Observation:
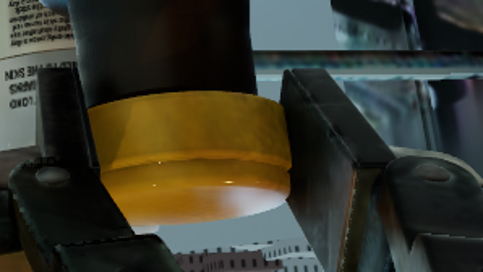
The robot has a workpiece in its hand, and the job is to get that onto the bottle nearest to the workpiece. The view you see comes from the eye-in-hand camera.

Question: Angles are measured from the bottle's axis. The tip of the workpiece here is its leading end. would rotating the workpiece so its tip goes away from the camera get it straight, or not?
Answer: no
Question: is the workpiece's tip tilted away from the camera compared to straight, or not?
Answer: yes
